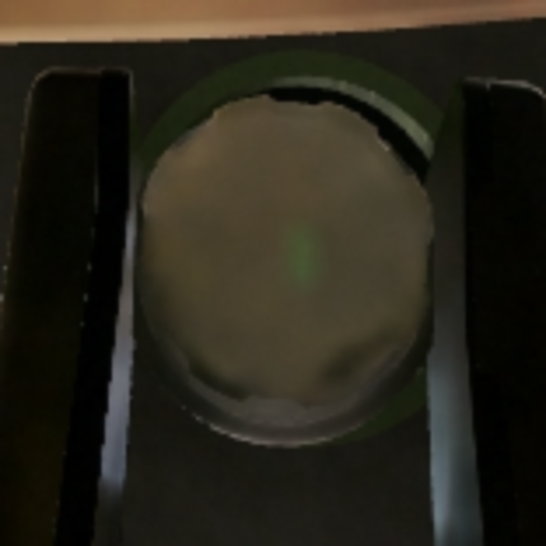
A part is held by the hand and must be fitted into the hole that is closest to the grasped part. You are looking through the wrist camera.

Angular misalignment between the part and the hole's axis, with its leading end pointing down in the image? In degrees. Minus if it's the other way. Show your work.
Leading end at (282, 275)
20 mm back along its center line: (282, 259)
If it were straight, that would be at (286, 291)
The difference has a component of 32.3 px up in the image
At about 15.14 px/mm, that's 32.3 / 15.14 = 2.1 mm
Its back end leans asin(2.1 / 20) = 6° that way, so its leading end points down in the image
Final answer: 6
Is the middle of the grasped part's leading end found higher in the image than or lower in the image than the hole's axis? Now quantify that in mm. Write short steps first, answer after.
Leading end at (282, 275), hole at (306, 245)
Gap along the axis ≈ 9.1 mm
Pushed straight in, it lands at (281, 269)
Its miss has a component of 24.2 px down in the image
Scale that way ≈ 12.11 px/mm
Offset = 24.2 / 12.11 = 2.0 mm
Final answer: Lower, 2.0 mm
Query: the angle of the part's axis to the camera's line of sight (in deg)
3°
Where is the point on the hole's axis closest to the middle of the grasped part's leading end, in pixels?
(308, 249)
